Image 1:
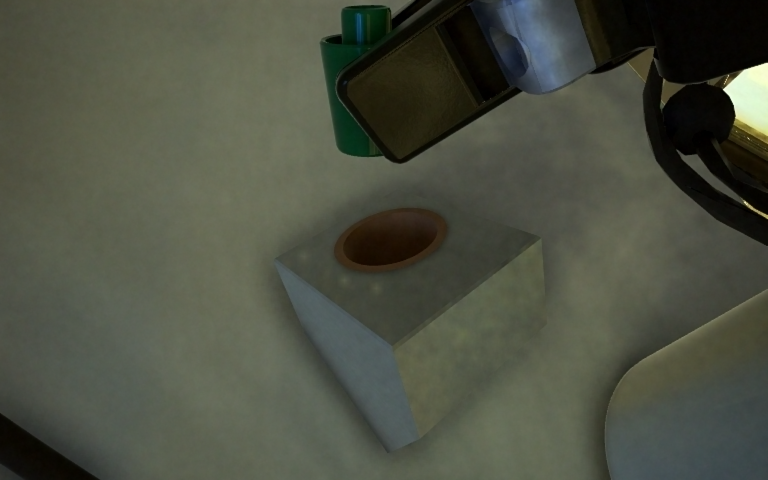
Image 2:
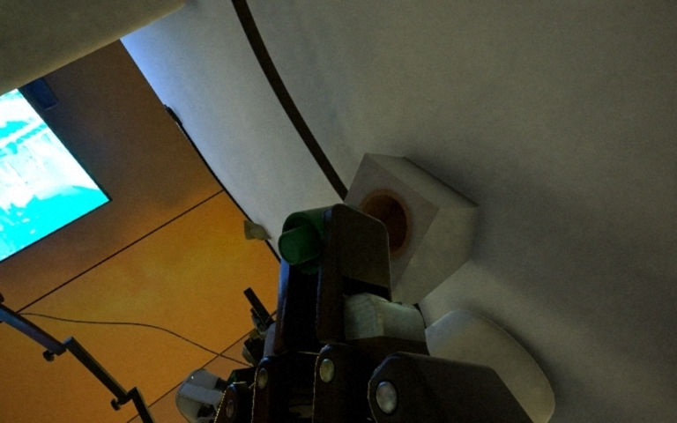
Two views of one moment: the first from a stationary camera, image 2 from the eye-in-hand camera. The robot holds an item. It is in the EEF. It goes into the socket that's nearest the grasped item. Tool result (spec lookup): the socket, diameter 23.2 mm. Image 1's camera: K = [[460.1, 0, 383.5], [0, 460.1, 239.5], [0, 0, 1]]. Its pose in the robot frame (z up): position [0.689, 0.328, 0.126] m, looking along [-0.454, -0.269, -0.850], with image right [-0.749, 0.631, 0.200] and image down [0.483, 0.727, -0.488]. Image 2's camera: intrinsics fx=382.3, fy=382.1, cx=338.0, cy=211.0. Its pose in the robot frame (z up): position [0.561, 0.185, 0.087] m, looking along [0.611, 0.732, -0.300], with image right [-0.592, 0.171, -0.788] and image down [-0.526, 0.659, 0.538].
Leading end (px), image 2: [350, 225]

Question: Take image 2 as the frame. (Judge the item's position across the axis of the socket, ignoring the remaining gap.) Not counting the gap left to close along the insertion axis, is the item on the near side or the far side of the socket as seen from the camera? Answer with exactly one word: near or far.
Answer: near

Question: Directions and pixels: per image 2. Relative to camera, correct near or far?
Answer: Far
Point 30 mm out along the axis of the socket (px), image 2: [322, 228]
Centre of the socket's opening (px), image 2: [382, 224]

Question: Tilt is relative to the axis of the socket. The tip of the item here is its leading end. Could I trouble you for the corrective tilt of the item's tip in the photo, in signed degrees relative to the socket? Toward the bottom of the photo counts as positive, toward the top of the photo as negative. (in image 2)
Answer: +12°
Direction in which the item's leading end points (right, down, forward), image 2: [0.66, -0.21, 0.72]
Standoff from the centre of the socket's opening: 21.7 mm
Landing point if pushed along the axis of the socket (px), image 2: [391, 223]
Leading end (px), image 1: [371, 145]
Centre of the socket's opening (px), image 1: [389, 236]
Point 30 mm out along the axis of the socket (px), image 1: [357, 115]
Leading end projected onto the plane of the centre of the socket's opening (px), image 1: [392, 226]
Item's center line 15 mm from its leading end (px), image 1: [368, 75]

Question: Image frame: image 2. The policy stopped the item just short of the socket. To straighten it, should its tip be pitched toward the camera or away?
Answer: Its tip should be pitched toward the camera.
